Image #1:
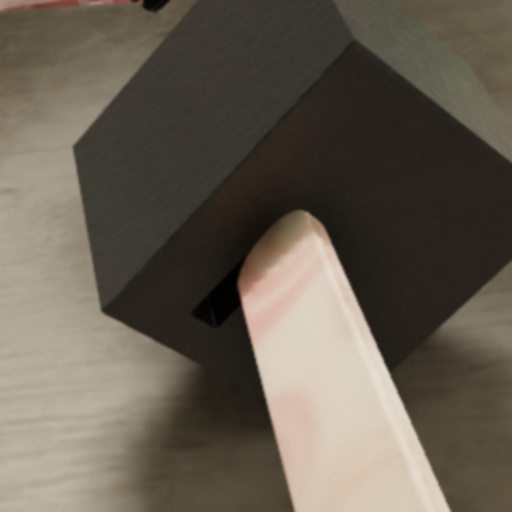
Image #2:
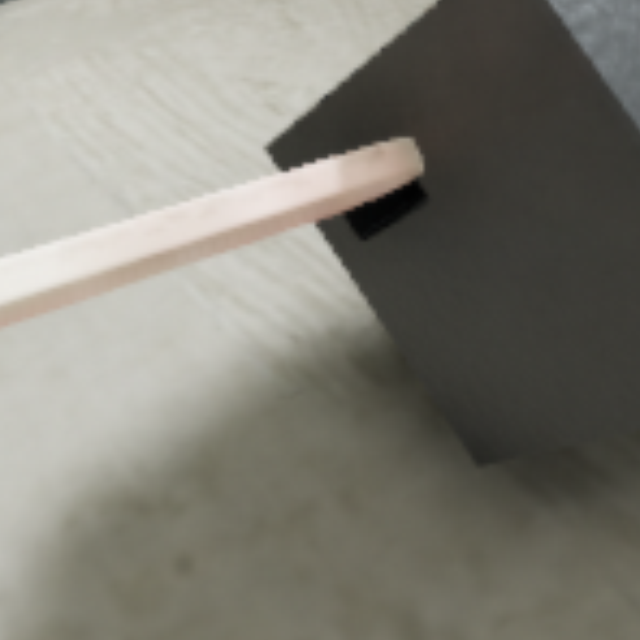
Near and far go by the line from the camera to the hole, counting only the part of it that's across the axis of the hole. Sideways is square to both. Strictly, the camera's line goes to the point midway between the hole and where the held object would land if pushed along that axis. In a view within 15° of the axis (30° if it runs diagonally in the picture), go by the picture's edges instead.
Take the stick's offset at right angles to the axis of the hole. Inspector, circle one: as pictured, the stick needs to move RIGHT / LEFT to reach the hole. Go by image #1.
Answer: Left

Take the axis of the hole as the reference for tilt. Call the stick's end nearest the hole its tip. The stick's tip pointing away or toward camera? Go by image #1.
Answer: away

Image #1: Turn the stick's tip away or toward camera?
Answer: toward

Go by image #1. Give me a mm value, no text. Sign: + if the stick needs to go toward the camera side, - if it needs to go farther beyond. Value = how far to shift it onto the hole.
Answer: -7.1
